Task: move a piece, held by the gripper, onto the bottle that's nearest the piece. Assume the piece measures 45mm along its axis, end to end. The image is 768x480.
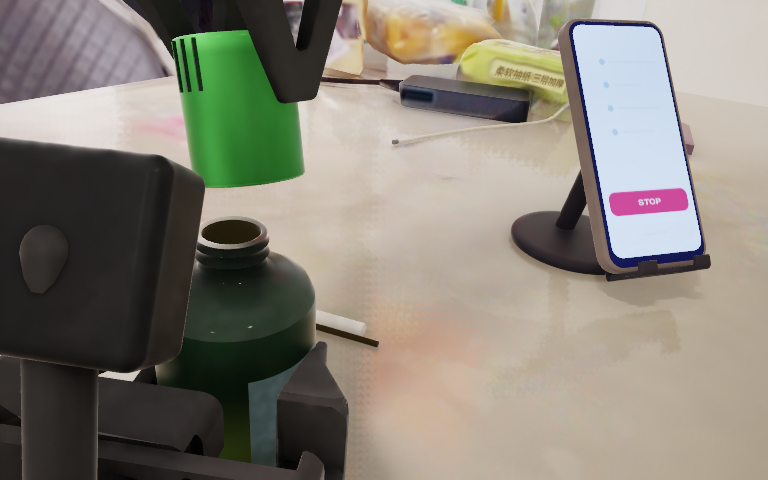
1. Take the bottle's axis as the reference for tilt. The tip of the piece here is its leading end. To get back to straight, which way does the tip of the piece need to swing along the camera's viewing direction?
Away from the camera
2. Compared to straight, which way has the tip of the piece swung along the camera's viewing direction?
Toward the camera
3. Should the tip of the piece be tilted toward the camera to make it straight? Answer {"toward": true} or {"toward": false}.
{"toward": false}
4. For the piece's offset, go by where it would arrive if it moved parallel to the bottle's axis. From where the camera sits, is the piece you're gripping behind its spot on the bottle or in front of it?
In front
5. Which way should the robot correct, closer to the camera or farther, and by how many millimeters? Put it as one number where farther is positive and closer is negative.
+4.2 mm
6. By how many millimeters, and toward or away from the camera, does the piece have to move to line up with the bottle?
4.2 mm away from the camera.
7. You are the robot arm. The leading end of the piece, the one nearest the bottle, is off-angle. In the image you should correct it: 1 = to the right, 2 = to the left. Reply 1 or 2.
2
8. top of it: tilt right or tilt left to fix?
right
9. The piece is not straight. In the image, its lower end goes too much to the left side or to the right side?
right
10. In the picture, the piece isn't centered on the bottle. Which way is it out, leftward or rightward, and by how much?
Rightward, 7.1 mm
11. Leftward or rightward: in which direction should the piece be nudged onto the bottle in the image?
Leftward
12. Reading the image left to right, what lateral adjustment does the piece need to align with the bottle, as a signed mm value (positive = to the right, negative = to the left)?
-7.1 mm
